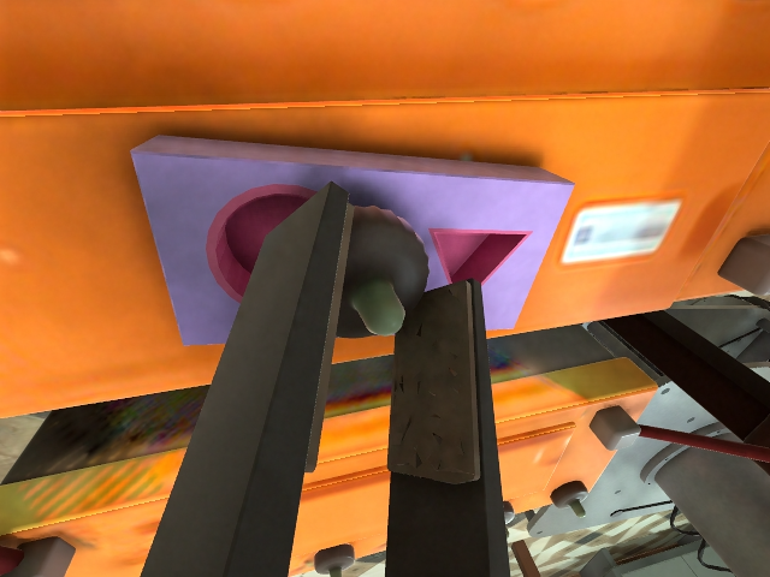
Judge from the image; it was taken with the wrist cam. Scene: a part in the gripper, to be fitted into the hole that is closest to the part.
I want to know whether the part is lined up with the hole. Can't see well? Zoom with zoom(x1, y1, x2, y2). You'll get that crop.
zoom(140, 60, 530, 450)
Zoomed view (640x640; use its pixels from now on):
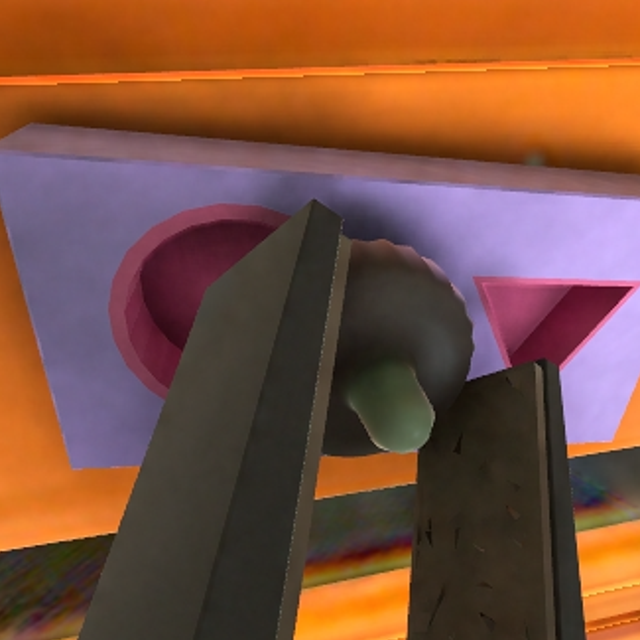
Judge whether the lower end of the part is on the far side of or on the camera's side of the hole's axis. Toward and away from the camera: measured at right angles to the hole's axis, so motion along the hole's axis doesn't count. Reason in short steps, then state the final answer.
Leading end at (356, 341), hole at (244, 326)
Gap along the axis ≈ 11.4 mm
Pushed straight in, it lands at (347, 309)
Its miss has a component of 6.0 px towards the camera
Scale that way ≈ 4.99 px/mm
Offset = 6.0 / 4.99 = 1.2 mm
Final answer: camera's side
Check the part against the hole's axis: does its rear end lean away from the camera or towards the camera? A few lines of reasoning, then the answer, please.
Leading end at (356, 341)
20 mm back along its center line: (397, 415)
If it were straight, that would be at (377, 415)
The difference has a component of 3.6 px away from the camera
At about 5.78 px/mm, that's 3.6 / 5.78 = 0.6 mm
Its rear end leans asin(0.6 / 20) = 2° that way, so its leading end points towards the camera
Final answer: away
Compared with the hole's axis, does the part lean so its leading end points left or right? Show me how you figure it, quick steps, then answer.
Leading end at (356, 341)
20 mm back along its center line: (397, 415)
If it were straight, that would be at (377, 415)
The difference has a component of 20.3 px right
At about 7.28 px/mm, that's 20.3 / 7.28 = 2.8 mm
Its rear end leans asin(2.8 / 20) = 8° that way, so its leading end points left
Final answer: left
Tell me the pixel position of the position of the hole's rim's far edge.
(260, 411)
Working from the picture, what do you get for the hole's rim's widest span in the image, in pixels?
227 px
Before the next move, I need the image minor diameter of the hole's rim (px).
193 px
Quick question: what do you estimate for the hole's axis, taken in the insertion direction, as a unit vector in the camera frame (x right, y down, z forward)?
[-0.21, -0.55, 0.81]
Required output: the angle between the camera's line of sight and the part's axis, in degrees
35°
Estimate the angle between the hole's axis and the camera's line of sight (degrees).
29°
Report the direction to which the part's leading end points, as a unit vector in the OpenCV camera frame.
[-0.35, -0.55, 0.76]
